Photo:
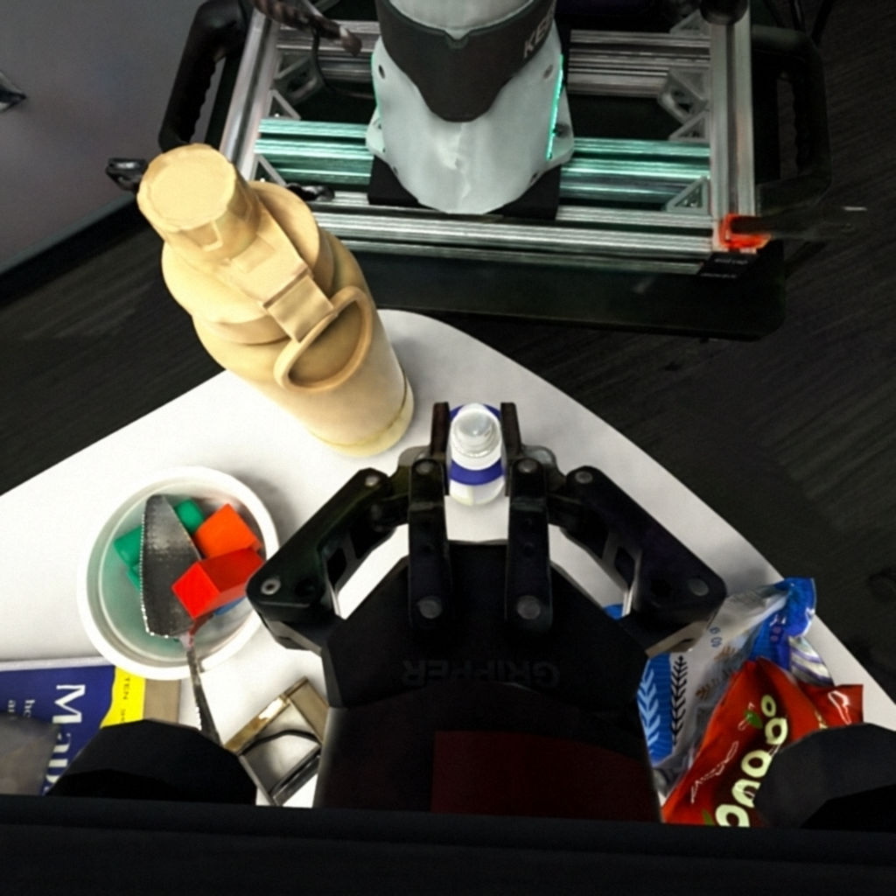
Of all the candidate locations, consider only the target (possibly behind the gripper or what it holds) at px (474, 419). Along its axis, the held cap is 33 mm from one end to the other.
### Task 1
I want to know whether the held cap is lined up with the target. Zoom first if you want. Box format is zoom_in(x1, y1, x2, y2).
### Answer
zoom_in(410, 370, 540, 500)
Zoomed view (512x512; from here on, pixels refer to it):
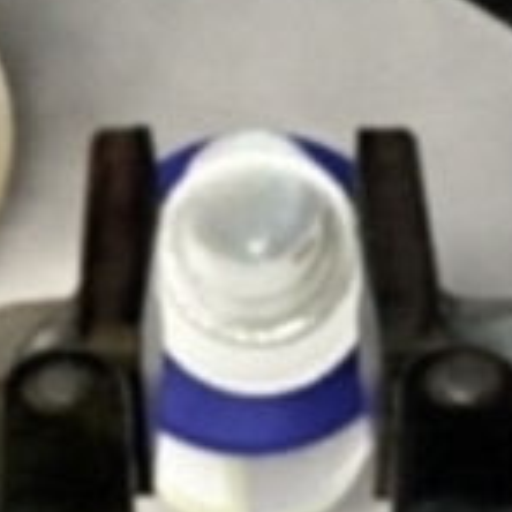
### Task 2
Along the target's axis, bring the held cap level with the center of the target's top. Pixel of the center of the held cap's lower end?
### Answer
(257,287)
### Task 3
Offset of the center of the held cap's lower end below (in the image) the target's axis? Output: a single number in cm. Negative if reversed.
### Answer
1.16
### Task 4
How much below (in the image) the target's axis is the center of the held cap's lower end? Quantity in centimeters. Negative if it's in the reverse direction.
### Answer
1.16
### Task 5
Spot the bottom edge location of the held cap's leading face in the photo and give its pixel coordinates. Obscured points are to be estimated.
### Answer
(259,394)
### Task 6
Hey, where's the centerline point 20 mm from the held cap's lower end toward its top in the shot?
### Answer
(257,260)
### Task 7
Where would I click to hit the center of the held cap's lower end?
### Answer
(257,279)
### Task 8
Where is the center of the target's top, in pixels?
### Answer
(252,195)
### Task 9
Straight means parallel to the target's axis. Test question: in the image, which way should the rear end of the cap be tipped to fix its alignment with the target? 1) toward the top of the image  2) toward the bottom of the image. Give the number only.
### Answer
1
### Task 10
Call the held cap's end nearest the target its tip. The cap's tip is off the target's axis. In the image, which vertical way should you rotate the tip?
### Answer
Down
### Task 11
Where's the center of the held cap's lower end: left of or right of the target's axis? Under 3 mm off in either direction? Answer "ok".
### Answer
ok
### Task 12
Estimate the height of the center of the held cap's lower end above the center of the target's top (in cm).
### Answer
0.42 cm
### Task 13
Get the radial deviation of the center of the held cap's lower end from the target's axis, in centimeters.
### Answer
1.16 cm
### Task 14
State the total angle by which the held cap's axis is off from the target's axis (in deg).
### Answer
7°
